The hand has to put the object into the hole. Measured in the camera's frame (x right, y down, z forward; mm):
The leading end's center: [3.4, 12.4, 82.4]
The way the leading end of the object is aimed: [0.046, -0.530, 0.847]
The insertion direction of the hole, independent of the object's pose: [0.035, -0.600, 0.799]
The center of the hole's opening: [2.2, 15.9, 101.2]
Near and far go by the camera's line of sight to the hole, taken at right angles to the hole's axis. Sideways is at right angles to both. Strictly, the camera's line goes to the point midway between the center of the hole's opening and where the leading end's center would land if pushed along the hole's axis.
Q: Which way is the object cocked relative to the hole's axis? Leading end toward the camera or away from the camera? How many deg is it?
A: away, 5°

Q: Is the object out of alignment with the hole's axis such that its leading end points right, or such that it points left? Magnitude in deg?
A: right, 1°

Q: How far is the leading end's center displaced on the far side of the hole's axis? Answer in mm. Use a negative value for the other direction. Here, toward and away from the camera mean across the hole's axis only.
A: -14
